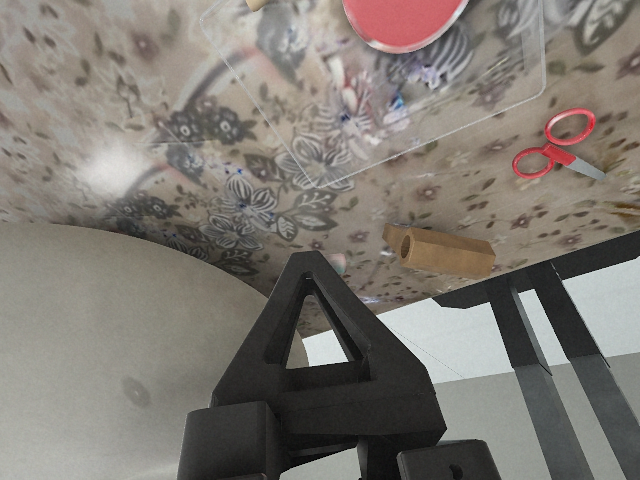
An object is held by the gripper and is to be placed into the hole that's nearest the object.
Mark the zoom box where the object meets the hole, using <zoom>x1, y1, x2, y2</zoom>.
<zoom>320, 220, 430, 330</zoom>
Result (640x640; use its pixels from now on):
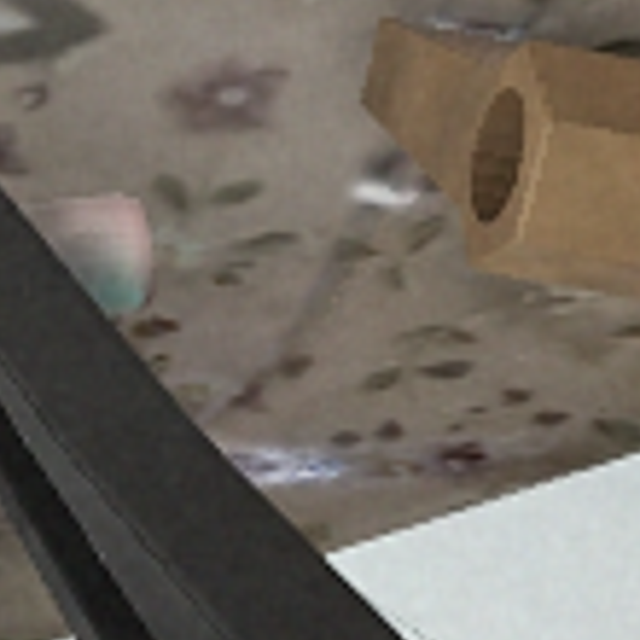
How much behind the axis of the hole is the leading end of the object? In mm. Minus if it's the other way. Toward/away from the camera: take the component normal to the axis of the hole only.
2
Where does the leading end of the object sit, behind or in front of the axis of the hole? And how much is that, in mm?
2 mm behind
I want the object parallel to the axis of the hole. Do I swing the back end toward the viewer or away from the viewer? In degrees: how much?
1 deg away
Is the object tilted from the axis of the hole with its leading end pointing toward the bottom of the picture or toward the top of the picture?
up
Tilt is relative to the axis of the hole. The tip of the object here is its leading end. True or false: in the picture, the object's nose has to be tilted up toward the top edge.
False
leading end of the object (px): (143, 251)
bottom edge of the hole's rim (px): (484, 224)
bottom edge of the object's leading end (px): (151, 312)
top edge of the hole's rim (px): (509, 85)
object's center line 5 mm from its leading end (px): (88, 259)
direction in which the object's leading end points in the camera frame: [0.99, -0.12, 0.08]
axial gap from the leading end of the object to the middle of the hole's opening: 29 mm
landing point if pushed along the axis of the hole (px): (460, 309)
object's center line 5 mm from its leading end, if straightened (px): (88, 241)
